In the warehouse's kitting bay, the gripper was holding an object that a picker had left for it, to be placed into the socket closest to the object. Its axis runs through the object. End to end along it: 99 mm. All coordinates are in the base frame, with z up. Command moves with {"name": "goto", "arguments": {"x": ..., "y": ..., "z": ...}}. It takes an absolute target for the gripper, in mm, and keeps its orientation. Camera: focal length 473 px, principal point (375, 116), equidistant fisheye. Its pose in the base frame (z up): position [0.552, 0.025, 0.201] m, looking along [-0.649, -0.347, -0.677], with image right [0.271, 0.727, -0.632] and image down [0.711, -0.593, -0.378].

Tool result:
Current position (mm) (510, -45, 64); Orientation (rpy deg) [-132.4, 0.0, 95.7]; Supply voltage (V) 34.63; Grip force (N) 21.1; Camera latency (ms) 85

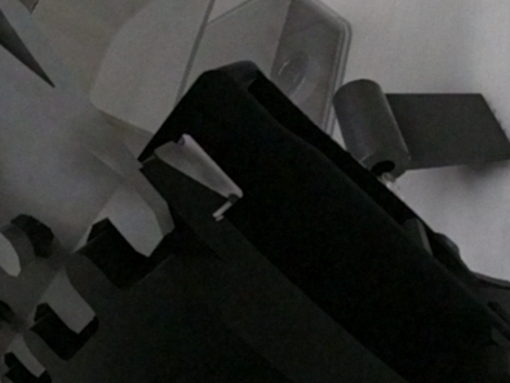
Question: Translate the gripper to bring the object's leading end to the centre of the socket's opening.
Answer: {"name": "goto", "arguments": {"x": 502, "y": -49, "z": 57}}
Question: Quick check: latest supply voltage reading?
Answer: 34.63 V
